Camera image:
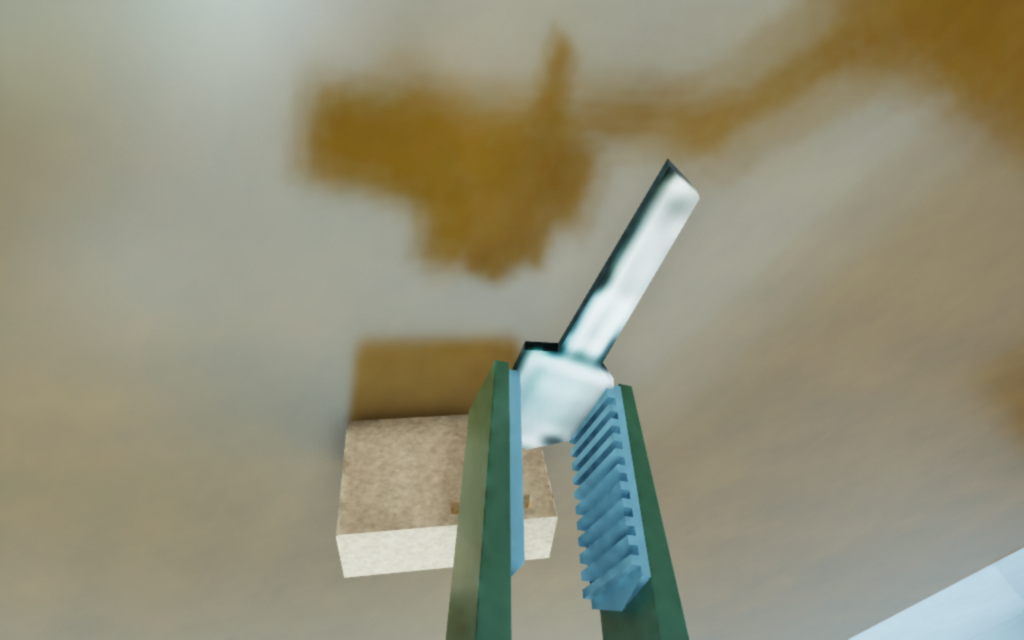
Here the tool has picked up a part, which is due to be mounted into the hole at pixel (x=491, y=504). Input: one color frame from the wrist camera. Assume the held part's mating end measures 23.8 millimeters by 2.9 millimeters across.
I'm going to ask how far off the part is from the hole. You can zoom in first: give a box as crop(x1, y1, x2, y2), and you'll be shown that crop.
crop(290, 200, 700, 610)
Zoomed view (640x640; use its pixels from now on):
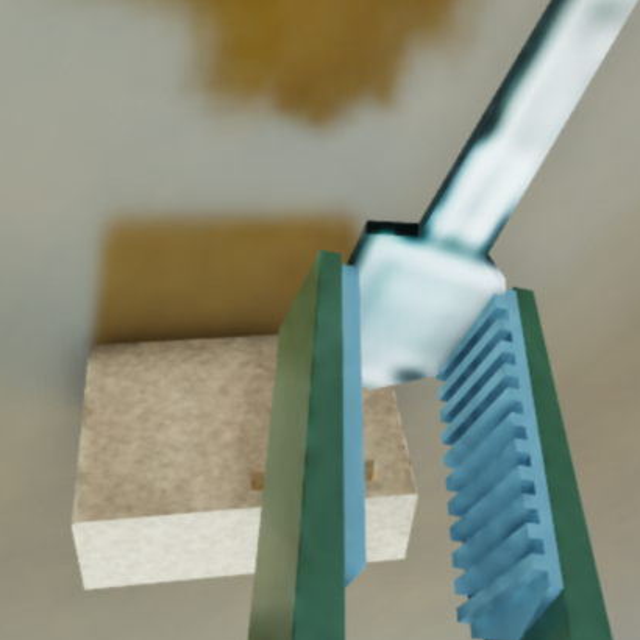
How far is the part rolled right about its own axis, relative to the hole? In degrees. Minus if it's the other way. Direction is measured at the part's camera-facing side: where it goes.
-12
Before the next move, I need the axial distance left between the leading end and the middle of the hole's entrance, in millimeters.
30.6
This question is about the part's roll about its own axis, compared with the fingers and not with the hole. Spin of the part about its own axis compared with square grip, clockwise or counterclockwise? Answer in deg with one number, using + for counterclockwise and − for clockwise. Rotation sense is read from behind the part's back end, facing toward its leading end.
-7
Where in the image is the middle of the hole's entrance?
[314, 474]
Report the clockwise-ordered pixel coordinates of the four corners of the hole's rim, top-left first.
[250, 469], [375, 459], [379, 480], [251, 490]
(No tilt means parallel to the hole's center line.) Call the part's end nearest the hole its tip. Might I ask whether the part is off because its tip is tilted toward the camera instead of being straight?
No
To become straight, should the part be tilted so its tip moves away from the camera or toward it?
It should be tilted so its tip moves toward the camera.
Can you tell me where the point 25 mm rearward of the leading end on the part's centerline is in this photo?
[409, 298]
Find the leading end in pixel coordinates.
[360, 380]
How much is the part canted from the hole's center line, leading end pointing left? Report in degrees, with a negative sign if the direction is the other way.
14
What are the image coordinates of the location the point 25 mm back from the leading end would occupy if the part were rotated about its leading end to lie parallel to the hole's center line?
[373, 282]
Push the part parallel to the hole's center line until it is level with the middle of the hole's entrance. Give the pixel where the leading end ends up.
[348, 478]
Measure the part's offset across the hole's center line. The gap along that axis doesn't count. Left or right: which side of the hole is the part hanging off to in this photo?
right
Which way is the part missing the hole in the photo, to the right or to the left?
It's missing it to the right.
